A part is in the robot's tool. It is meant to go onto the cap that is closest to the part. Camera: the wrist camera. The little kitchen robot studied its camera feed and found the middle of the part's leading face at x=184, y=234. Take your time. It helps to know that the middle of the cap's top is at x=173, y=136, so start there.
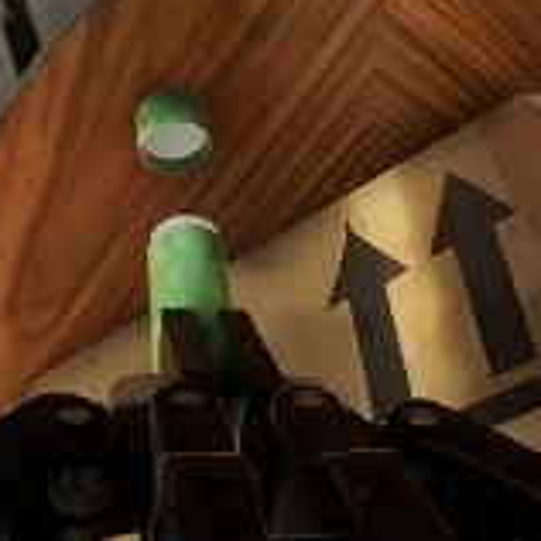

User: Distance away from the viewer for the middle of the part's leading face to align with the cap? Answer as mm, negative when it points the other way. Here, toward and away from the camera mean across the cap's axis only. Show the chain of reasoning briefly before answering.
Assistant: Leading end at x=184, y=234, cap at x=173, y=136
Gap along the axis ≈ 26.5 mm
Pushed straight on, it lands at x=175, y=157
Its miss has a component of 20.9 px away from the viewer
Scale that way ≈ 2.78 px/mm
Offset = 20.9 / 2.78 = 7.5 mm
Final answer: -7.5
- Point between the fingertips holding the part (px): x=197, y=347
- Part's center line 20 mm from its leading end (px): x=190, y=303
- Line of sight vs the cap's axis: 43°
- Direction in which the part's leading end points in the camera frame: [0.00, -0.85, 0.53]
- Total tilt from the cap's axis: 1°
